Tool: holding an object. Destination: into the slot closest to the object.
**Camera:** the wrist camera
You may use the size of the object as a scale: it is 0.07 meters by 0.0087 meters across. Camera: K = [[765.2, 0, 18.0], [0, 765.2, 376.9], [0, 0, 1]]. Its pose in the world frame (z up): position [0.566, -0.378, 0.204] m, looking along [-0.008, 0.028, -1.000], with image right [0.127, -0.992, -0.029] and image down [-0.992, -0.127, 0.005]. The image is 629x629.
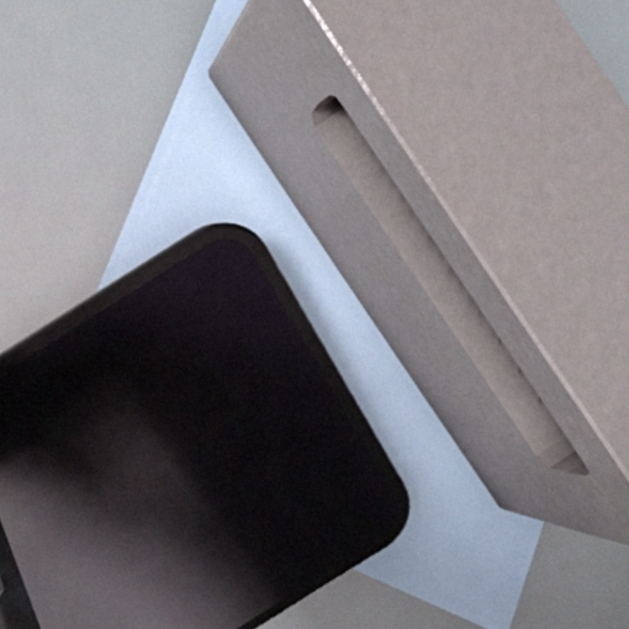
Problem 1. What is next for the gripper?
Turn the object 6° counterclockwise, as seen from its tail end. Move the object 18.3 mm closer to the camera. Then push it straight in.
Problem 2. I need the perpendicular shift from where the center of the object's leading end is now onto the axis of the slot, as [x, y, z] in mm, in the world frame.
[2.9, 2.6, 17.9]
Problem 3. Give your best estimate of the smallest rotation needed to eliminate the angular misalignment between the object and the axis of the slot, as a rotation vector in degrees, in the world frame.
[-1, -1, 2]
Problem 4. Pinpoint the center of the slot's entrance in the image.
[443, 287]
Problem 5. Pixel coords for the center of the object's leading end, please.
[330, 364]
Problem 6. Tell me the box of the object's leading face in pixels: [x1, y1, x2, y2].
[240, 220, 421, 505]
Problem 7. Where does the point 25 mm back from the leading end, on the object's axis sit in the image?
[217, 435]
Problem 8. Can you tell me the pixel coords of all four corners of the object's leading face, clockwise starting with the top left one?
[240, 224], [255, 220], [421, 505], [398, 494]
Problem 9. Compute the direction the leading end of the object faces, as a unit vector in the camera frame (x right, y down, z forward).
[0.85, -0.53, -0.01]
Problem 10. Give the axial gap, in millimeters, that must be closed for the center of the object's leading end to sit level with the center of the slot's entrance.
16.4 mm
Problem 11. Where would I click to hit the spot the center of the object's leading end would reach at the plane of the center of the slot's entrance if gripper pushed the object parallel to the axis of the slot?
[404, 315]
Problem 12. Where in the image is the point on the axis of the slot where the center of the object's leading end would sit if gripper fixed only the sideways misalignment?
[358, 343]
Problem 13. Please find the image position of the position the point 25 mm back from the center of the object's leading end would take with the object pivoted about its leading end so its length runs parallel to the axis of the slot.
[219, 438]
